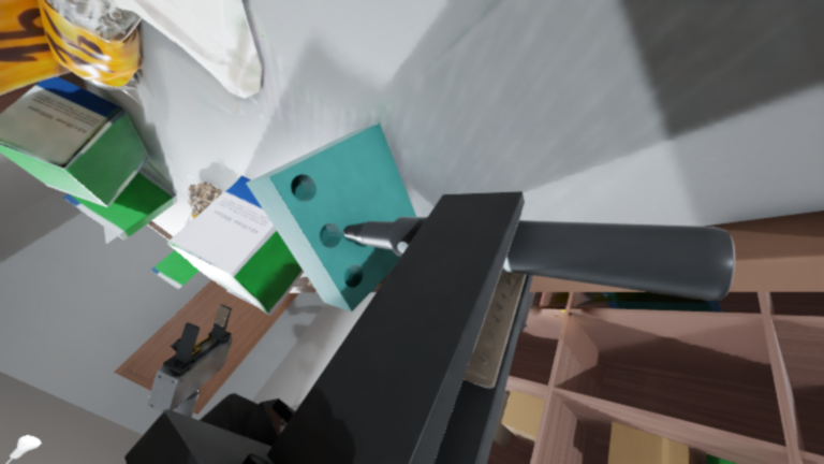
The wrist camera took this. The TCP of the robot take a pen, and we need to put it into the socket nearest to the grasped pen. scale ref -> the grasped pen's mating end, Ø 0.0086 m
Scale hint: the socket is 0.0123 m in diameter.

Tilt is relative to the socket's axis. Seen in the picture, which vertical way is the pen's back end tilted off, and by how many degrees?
Down, 2°
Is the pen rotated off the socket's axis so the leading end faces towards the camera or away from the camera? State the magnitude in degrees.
towards, 4 deg
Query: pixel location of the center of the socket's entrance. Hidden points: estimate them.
(330, 235)
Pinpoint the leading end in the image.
(344, 231)
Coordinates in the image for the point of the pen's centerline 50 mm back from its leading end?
(432, 238)
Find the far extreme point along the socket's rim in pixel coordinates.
(341, 235)
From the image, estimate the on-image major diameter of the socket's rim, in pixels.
25 px
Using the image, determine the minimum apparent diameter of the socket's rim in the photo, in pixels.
22 px
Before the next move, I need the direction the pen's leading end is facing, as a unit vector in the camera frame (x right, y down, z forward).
[-0.79, -0.06, 0.61]
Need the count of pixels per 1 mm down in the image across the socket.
2.0
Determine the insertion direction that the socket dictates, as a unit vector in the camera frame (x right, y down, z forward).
[-0.75, -0.02, 0.66]
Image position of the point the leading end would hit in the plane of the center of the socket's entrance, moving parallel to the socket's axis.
(331, 230)
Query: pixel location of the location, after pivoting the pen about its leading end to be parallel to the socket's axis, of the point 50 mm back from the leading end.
(427, 234)
